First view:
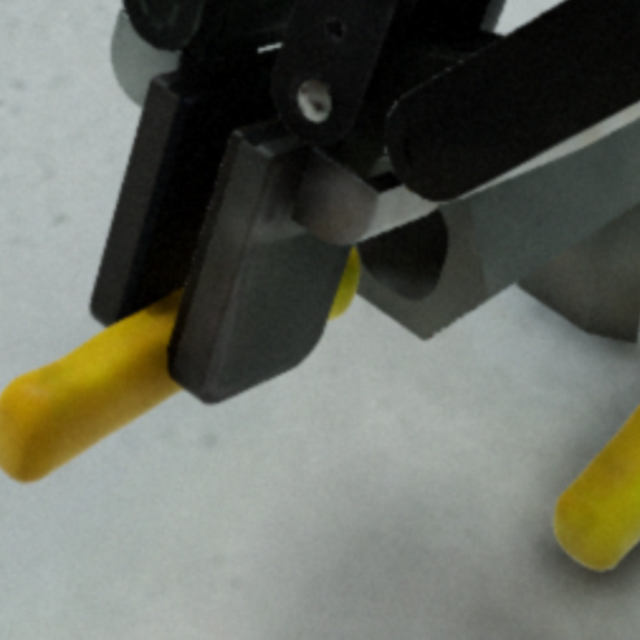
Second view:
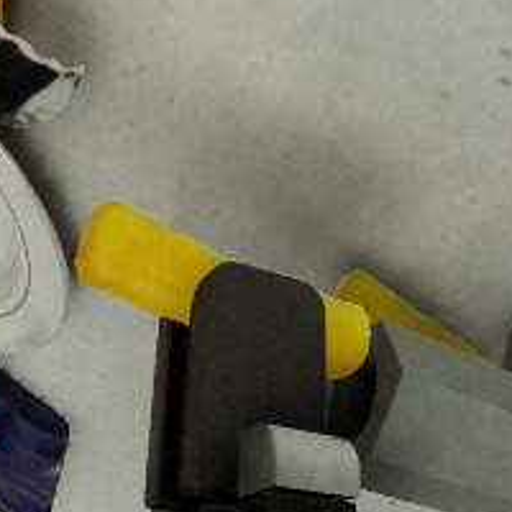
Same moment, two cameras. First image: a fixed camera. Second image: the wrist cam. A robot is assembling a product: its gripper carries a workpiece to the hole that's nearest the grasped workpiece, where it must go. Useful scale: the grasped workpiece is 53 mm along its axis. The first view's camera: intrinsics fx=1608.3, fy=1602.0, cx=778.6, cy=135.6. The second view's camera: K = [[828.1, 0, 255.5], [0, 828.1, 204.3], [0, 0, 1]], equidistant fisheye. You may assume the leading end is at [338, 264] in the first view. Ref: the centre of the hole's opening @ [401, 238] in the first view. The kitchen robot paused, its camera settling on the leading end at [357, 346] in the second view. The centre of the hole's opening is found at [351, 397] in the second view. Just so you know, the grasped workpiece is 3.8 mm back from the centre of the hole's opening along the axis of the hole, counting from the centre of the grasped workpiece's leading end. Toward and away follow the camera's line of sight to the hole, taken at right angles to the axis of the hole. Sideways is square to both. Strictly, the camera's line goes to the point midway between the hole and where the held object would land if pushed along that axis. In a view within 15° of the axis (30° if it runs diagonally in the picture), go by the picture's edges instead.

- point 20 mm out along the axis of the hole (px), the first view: [297, 296]
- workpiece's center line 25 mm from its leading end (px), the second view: [238, 298]
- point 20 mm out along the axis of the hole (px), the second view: [258, 363]
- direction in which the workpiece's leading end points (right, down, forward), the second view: [0.85, 0.39, 0.34]
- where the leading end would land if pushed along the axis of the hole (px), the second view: [374, 353]
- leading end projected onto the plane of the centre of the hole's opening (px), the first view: [357, 253]
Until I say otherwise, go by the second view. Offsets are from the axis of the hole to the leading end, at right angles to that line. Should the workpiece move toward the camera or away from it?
away
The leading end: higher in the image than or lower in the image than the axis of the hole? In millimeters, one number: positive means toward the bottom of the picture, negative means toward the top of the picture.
-9.2
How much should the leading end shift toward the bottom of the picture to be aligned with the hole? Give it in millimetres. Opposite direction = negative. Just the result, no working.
9.2
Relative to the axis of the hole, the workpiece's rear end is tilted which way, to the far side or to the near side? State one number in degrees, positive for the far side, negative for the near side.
-1
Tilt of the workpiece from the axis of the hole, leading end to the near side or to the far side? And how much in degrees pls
1° to the far side
